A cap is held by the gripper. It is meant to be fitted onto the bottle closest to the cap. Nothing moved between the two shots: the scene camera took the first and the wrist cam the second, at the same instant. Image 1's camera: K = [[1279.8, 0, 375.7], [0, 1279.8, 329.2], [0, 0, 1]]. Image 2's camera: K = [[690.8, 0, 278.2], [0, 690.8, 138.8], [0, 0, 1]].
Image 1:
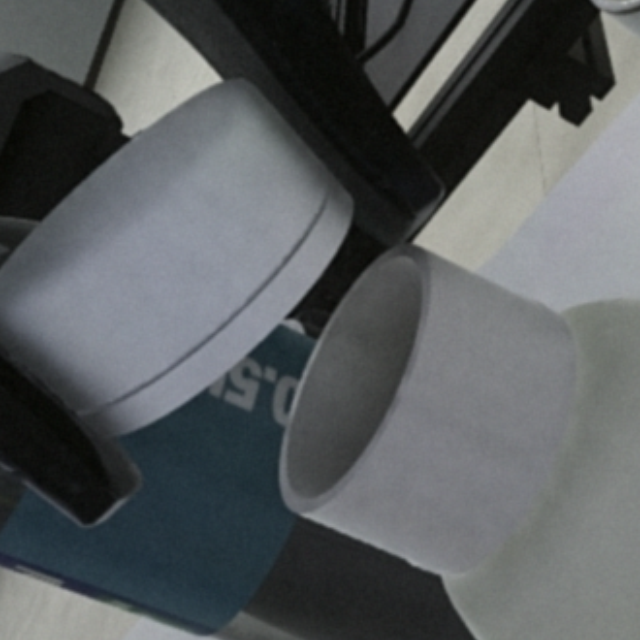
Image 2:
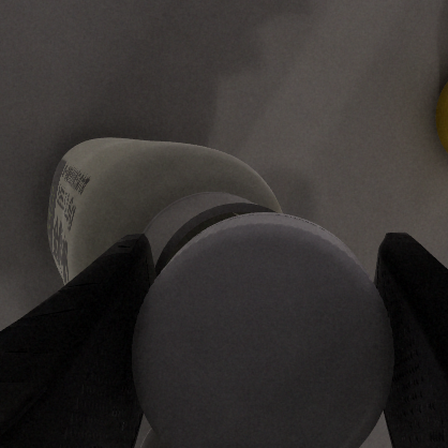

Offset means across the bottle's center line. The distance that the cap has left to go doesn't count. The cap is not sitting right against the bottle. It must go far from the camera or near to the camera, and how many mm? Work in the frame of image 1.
Near to the camera, by 2.6 mm.
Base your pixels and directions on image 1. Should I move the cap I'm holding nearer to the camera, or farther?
I should move it nearer.
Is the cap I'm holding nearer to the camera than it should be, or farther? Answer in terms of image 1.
It's farther than it should be.
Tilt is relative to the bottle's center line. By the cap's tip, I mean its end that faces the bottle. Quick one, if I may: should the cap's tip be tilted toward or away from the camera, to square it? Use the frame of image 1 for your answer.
Toward
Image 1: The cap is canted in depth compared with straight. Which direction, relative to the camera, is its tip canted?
Away from the camera
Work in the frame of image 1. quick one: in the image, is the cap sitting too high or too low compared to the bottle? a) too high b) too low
a
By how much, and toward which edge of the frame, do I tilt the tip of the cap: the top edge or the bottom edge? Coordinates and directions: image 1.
22° toward the top edge
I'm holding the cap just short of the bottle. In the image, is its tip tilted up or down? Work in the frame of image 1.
Down
